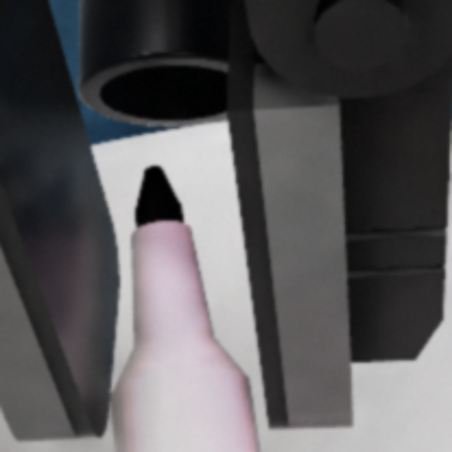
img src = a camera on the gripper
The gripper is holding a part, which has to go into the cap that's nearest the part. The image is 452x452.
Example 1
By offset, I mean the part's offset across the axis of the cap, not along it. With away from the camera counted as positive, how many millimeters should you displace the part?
-6 mm
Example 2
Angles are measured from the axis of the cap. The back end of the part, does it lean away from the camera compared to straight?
No
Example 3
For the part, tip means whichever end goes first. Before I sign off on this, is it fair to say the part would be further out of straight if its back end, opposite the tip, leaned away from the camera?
No
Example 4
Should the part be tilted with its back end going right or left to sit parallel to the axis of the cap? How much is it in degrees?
Left, 6 deg
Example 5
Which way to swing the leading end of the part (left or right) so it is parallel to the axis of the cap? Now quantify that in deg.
Right, 6 deg
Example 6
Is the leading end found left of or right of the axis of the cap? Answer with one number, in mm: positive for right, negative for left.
-2
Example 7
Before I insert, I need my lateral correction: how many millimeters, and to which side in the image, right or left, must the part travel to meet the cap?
2 mm, right
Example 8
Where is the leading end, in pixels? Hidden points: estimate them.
(153, 169)
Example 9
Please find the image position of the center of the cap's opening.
(174, 94)
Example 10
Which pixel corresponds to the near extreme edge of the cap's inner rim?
(174, 65)
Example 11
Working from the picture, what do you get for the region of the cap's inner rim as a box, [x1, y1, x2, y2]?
[99, 65, 248, 120]
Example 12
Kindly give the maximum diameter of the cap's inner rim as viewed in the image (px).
149 px
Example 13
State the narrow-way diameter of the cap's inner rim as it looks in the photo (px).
55 px
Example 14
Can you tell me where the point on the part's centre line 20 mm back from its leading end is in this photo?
(180, 389)
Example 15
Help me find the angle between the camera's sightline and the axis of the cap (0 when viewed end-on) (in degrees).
69 deg
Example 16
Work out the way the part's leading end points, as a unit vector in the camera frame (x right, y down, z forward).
[-0.12, -0.94, 0.31]
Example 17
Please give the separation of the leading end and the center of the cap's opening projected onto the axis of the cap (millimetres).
4 mm
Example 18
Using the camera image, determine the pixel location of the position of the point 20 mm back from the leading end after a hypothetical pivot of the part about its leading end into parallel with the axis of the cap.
(156, 397)
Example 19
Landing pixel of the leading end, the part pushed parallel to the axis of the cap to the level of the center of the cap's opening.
(152, 120)
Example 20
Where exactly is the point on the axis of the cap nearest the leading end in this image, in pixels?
(175, 145)
